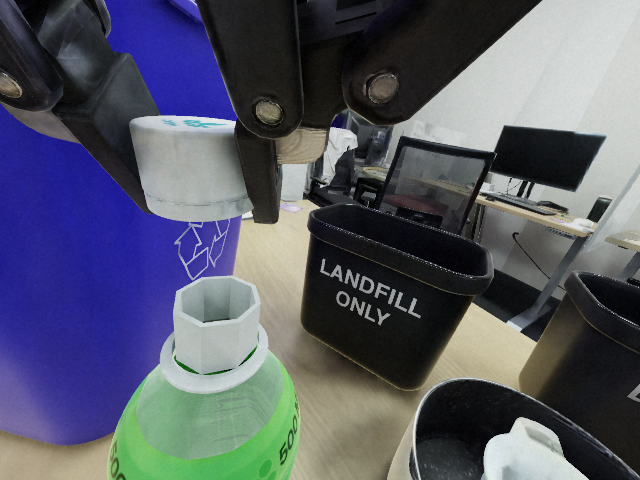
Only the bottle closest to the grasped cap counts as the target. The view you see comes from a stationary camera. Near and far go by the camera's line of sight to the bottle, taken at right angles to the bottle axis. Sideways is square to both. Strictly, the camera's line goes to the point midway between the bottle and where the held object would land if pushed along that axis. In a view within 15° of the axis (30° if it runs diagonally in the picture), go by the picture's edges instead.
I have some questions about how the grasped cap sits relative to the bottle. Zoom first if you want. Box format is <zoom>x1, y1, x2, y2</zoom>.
<zoom>60, 90, 350, 380</zoom>
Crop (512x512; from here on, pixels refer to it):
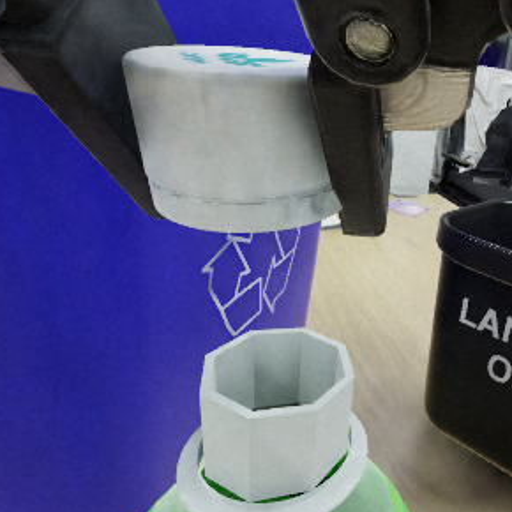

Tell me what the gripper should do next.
Tilt the grasped cap's top 5.9° to the right and 4.5° further from the camera, pivoting on its lower end. Move the grasped cap 4 mm to the right and 13 mm nearer to the camera. Then push it straight on.

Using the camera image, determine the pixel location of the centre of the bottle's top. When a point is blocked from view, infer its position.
(280, 366)

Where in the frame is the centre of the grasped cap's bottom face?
(260, 194)

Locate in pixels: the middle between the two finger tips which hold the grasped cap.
(281, 188)

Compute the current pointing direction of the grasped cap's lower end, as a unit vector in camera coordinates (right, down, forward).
[-0.10, 0.86, 0.49]

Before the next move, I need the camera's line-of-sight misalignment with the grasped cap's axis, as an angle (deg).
68.3°

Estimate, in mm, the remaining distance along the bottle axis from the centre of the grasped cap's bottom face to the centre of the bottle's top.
25 mm

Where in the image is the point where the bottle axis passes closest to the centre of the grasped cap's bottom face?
(284, 223)

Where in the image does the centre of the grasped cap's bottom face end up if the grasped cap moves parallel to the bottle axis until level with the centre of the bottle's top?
(259, 324)
